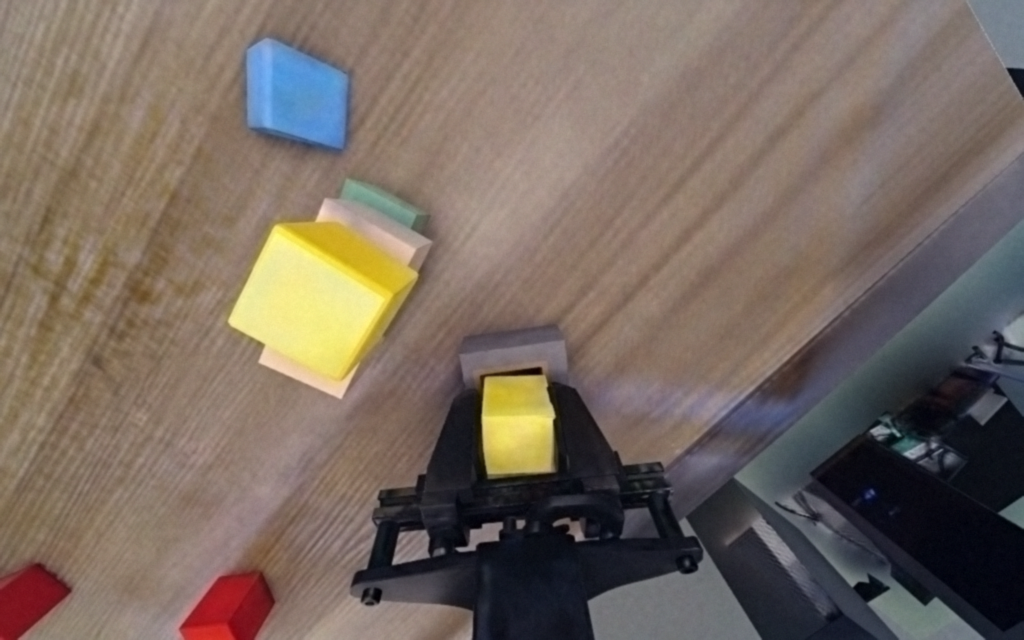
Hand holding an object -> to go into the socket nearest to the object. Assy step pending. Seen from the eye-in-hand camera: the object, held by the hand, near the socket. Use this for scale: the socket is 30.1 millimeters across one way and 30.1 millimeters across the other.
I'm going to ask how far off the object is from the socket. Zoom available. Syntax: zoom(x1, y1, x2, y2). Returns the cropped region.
zoom(450, 340, 570, 460)
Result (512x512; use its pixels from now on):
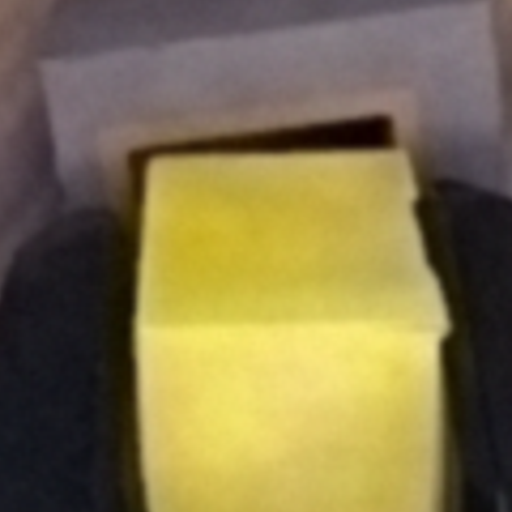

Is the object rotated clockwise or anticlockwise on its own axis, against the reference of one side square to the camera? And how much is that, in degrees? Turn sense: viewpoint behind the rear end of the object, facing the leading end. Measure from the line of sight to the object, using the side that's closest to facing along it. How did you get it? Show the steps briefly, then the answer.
Across its leading end, its midline runs from (152, 263) to (403, 256)
Square to the camera, that would run from (153, 269) to (403, 249)
So it's rolled about 3° clockwise
So: clockwise, 3°

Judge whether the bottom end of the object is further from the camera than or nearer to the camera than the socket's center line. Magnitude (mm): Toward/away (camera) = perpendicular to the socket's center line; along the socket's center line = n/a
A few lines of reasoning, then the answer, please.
Leading end at (278, 259), socket at (275, 249)
Gap along the axis ≈ 1.2 mm
Pushed straight in, it lands at (277, 254)
Its miss has a component of 5.0 px further from the camera
Scale that way ≈ 7.67 px/mm
Offset = 5.0 / 7.67 = 0.7 mm
So: further, 0.7 mm

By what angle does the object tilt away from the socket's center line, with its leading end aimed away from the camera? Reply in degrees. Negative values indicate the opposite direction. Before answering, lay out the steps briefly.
Leading end at (278, 259)
30 mm back along its center line: (293, 448)
If it were straight, that would be at (295, 429)
The difference has a component of 19.0 px further from the camera
At about 8.94 px/mm, that's 19.0 / 8.94 = 2.1 mm
Its rear end leans asin(2.1 / 30) = 4° that way, so its leading end points nearer to the camera
So: -4

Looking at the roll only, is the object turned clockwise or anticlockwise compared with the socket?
clockwise

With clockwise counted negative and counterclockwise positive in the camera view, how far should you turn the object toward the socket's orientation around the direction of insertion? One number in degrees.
+7°
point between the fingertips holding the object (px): (280, 279)
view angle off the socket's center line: 31°
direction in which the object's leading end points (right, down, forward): [-0.04, -0.37, 0.93]
